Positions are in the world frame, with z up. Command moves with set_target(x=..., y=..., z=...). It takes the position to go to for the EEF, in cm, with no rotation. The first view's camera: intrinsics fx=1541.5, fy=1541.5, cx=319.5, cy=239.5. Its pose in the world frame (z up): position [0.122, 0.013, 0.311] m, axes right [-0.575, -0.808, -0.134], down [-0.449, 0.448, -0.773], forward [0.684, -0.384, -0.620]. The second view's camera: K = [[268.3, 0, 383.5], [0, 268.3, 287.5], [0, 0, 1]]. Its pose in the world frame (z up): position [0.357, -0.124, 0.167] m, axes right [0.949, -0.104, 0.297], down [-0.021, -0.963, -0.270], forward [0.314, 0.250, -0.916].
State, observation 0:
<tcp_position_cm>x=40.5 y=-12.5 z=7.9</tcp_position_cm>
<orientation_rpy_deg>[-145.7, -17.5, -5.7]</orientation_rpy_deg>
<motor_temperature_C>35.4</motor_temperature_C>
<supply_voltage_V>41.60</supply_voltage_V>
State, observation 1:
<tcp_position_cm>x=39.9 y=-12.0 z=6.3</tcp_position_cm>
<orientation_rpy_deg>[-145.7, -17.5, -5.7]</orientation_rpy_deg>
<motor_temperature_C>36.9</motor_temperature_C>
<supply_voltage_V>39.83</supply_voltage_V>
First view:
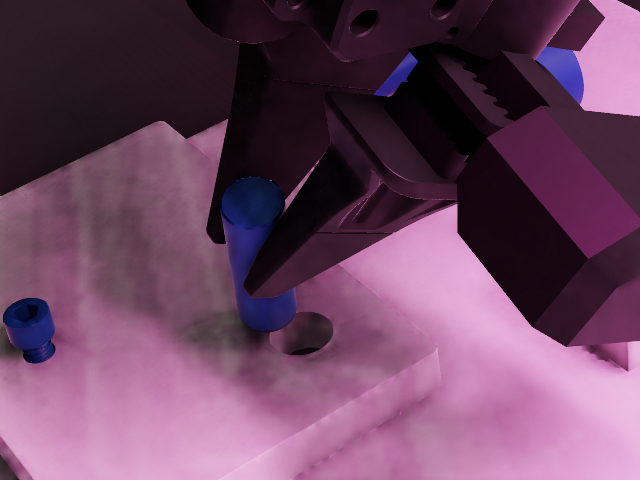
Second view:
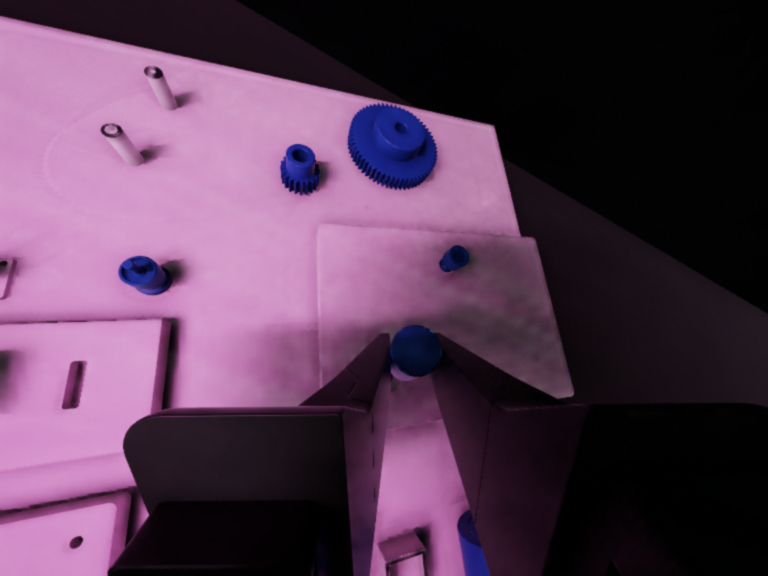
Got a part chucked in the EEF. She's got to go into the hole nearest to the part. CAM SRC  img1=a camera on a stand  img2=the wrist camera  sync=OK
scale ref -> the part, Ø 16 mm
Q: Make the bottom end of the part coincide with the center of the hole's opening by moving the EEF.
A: set_target(x=39.1, y=-12.4, z=5.7)
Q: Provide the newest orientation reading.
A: [-145.7, -17.5, -5.7]
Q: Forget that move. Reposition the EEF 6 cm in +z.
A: set_target(x=39.9, y=-12.0, z=12.3)
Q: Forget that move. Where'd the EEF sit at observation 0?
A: x=40.5 y=-12.5 z=7.9
